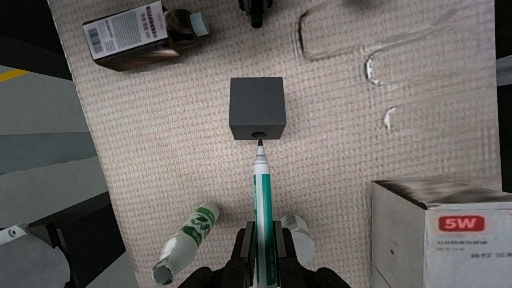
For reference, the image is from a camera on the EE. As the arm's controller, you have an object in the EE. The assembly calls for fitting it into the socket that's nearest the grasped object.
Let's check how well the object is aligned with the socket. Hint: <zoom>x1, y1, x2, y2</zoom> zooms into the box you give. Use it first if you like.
<zoom>220, 110, 320, 210</zoom>
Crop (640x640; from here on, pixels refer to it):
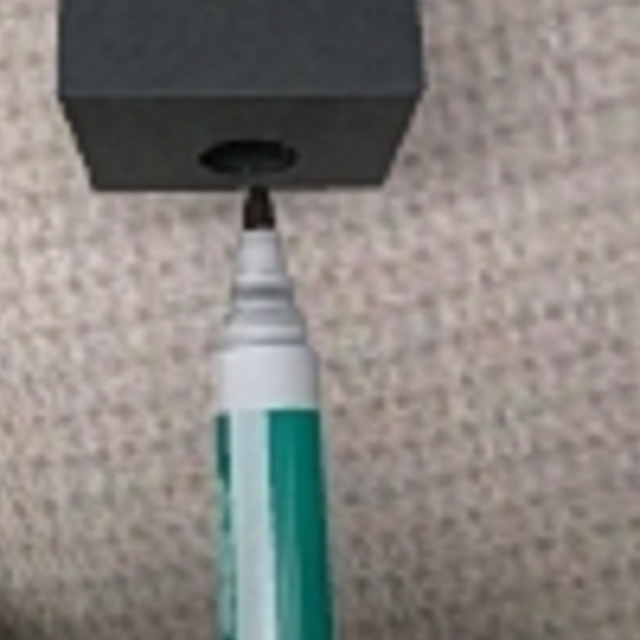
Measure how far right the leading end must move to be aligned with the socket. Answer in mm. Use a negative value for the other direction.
-1.2
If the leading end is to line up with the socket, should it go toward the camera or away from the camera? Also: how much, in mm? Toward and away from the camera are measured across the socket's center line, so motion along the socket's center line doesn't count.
Can't tell exactly from this view: probably between 4.0 mm away and 17.0 mm away. A closer look or another angle would help.
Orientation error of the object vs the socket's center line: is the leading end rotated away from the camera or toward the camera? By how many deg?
Toward, 1.5°
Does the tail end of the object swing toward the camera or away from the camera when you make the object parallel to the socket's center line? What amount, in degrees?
Toward, 1.5°
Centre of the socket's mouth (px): (249, 158)
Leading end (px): (257, 184)
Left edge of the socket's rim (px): (199, 160)
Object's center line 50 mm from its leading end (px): (272, 515)
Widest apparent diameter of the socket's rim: 99 px
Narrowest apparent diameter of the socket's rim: 37 px
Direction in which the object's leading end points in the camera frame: [-0.04, -0.96, 0.29]
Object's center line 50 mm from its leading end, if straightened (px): (266, 515)
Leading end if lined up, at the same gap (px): (250, 198)
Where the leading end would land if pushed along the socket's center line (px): (255, 143)
